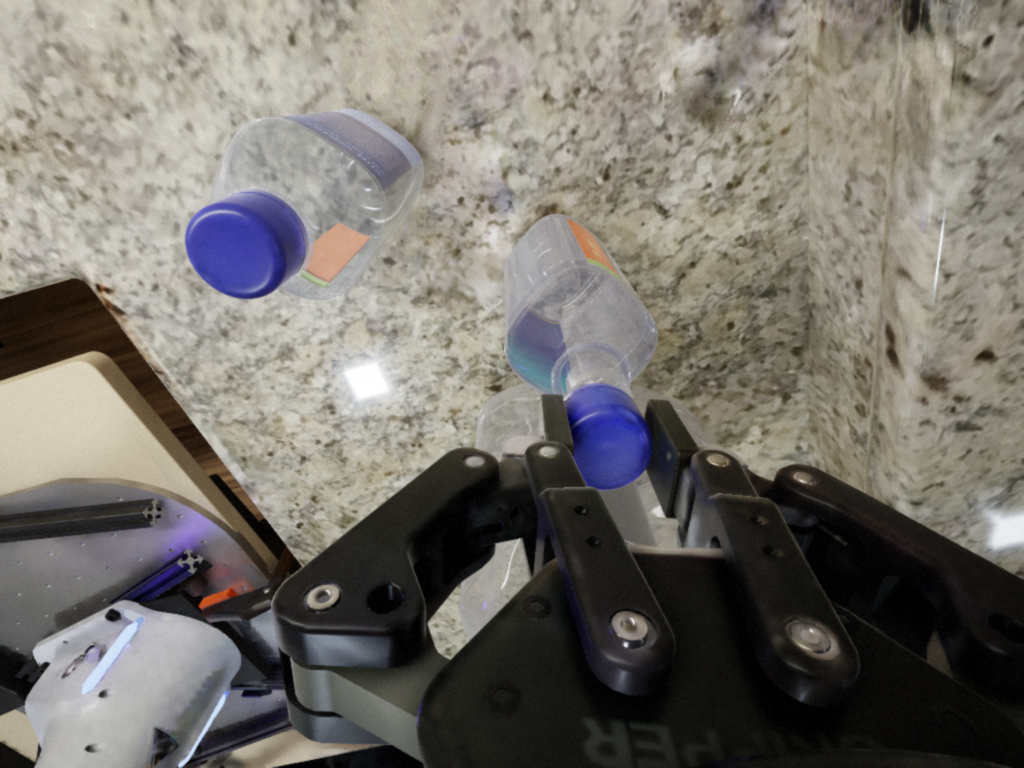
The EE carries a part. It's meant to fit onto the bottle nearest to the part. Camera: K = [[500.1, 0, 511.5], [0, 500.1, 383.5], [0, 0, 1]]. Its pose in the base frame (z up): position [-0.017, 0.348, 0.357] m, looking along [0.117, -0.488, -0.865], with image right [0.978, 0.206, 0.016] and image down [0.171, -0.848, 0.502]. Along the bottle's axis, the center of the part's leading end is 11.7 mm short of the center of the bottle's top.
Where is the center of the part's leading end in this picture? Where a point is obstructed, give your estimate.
(596, 423)
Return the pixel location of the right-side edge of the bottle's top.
(632, 393)
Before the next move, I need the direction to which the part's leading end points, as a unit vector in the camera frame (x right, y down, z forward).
[0.01, -0.30, 0.95]
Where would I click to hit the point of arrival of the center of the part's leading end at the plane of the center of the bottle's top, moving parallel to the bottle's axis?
(591, 405)
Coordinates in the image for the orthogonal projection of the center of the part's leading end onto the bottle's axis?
(604, 420)
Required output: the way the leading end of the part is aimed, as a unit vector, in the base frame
[0.07, -0.21, -0.98]
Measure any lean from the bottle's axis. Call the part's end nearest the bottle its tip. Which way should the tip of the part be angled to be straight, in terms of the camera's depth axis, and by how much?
Toward the camera, 12°
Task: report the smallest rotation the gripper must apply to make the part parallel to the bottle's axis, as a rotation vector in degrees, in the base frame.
[12, 4, 0]
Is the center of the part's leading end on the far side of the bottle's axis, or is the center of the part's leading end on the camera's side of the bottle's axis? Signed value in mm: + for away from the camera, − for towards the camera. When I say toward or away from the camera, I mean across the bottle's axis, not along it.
0.1
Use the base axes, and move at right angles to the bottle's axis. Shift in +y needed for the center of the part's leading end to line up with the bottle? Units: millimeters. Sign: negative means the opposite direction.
1.7
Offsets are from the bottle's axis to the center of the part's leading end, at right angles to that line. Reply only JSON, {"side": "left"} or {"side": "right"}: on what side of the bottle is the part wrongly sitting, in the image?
{"side": "left"}
